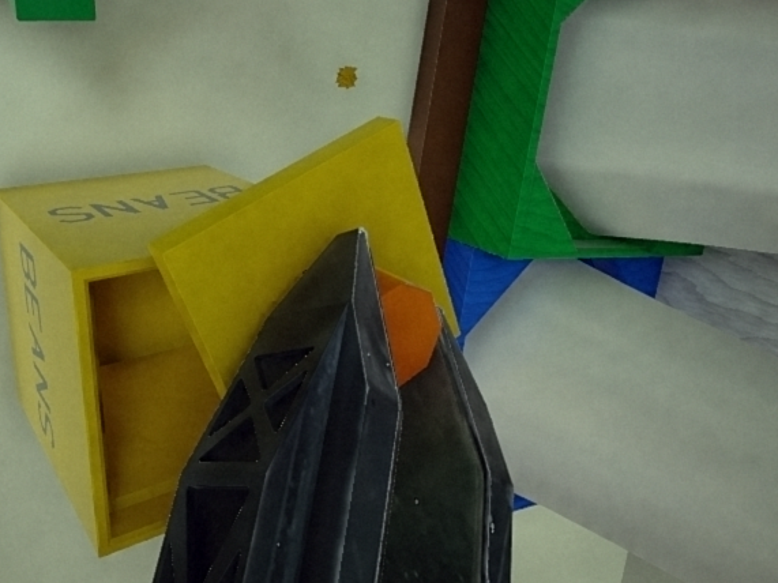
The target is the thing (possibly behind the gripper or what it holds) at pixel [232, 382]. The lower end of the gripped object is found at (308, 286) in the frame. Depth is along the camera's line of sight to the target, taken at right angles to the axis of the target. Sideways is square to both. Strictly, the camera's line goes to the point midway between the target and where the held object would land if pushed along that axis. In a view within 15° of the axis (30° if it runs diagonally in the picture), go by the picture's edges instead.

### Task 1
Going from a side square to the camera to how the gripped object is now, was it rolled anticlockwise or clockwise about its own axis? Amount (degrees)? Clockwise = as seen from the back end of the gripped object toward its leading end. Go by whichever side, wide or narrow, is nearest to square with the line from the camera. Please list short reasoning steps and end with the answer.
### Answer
Across its leading end, its midline runs from (199, 356) to (404, 225)
Square to the camera, that would run from (244, 399) to (371, 176)
So it's rolled about 34° clockwise
Answer: Clockwise, 34°
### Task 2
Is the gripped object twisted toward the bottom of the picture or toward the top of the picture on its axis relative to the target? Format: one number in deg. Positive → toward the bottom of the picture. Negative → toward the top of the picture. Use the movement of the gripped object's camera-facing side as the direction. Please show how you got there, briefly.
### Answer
Across its leading end, its midline runs from (199, 356) to (404, 225)
Matched to the target, that would run from (188, 312) to (409, 264)
So it's rolled about 21° toward the bottom of the picture
Answer: +21
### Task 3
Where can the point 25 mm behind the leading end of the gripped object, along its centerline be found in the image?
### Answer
(395, 335)
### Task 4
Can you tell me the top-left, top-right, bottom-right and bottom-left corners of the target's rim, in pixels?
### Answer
(86, 281), (343, 233), (342, 458), (110, 545)
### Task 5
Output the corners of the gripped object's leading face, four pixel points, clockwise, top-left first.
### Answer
(144, 241), (371, 115), (433, 320), (246, 454)
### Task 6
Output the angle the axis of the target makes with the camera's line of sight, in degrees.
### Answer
37°
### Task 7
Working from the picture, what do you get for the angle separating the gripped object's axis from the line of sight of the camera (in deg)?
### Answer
37°
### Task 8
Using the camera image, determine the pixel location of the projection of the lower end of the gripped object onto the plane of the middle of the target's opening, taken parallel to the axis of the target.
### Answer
(295, 279)
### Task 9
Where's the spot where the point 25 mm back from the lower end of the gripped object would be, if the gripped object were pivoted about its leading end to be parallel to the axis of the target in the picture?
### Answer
(396, 335)
